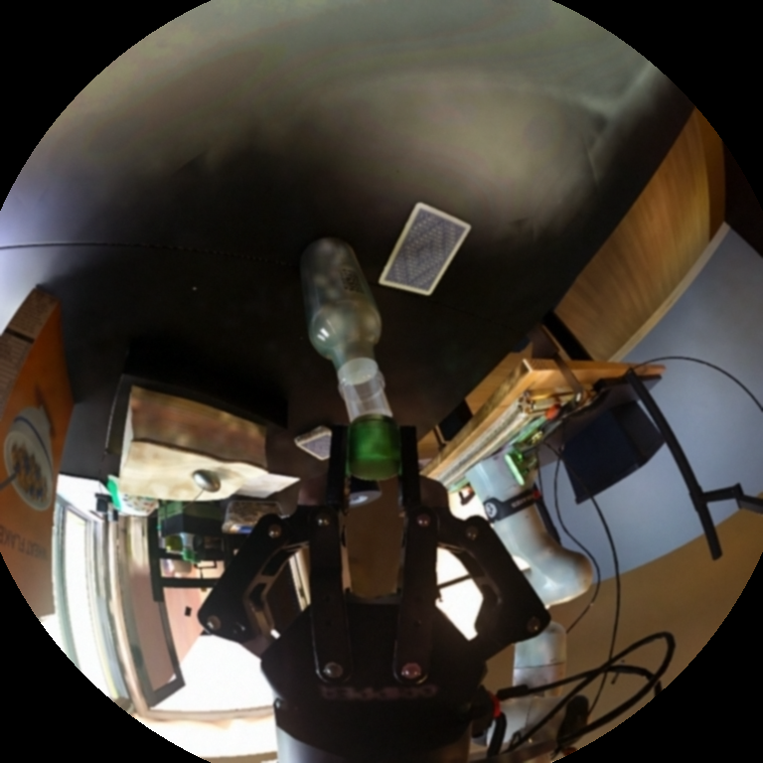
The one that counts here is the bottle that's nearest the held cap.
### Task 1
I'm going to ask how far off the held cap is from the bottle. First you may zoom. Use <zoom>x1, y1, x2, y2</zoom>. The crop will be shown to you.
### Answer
<zoom>320, 390, 430, 500</zoom>
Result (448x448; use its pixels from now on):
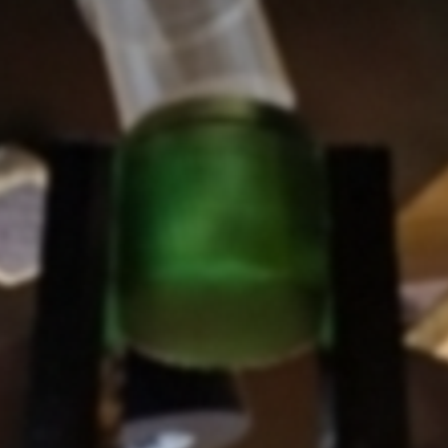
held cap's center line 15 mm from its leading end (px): [220, 265]
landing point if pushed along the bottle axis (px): [215, 131]
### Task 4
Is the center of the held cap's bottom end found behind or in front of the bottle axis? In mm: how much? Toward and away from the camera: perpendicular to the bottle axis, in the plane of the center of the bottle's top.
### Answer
behind, 2 mm
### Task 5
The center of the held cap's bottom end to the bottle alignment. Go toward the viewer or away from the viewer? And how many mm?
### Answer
toward, 2 mm
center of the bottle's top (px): [211, 123]
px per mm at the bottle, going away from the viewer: 3.9
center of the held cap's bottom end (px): [223, 157]
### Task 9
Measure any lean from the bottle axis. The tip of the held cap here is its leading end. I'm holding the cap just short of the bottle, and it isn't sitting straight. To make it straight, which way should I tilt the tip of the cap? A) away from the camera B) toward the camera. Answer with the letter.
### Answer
B
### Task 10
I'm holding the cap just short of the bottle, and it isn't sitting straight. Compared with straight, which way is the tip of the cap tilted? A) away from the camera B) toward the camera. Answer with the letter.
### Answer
A
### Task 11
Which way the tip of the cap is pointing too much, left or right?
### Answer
It points too much to the right.
